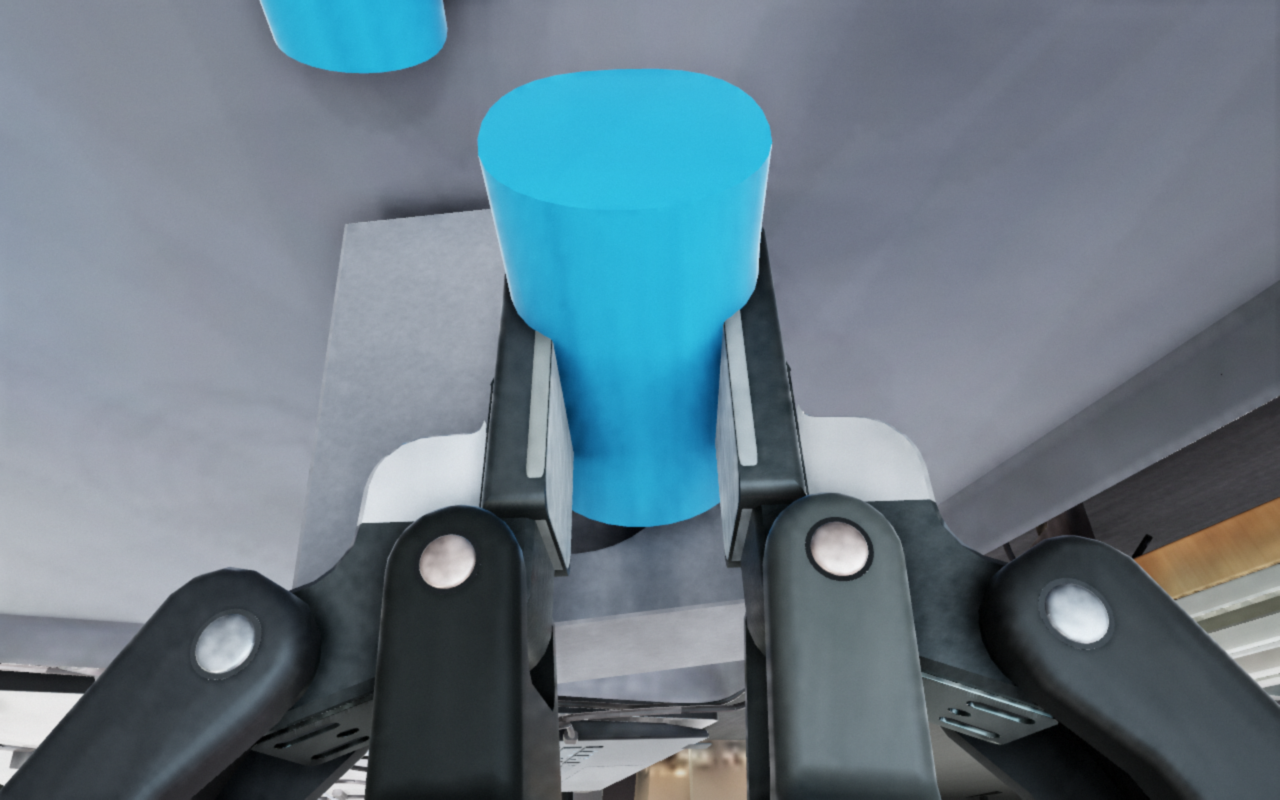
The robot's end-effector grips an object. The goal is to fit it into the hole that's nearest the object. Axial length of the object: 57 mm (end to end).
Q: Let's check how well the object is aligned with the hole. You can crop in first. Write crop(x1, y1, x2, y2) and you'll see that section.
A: crop(350, 80, 1070, 800)
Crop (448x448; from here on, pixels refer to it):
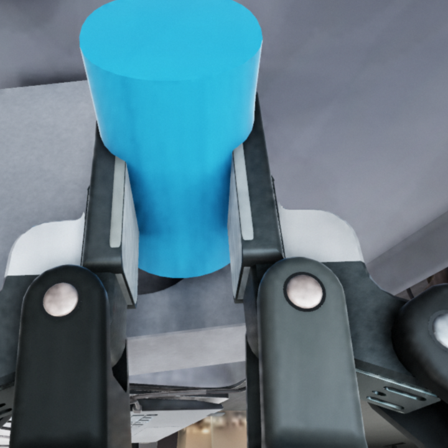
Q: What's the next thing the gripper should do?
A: Swing the object's back end 2.0° to the left and 4.2° toward the viewer, pivoting on its leading end. Shift the object 12 mm to the left and 3 mm away from the viewer. Then guide it straight in.
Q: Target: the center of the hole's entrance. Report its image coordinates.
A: [140, 252]
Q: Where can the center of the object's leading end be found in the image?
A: [182, 235]
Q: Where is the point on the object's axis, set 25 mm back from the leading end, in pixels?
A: [181, 170]
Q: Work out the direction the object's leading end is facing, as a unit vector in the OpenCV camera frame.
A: [0.01, 0.61, 0.79]
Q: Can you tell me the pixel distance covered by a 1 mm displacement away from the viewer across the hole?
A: 3.2
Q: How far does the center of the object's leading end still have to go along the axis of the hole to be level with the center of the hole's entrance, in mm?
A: 12 mm
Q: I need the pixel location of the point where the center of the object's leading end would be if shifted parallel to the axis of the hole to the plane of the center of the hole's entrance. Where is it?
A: [183, 256]
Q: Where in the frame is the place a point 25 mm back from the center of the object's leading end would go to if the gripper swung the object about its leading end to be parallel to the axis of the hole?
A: [179, 177]
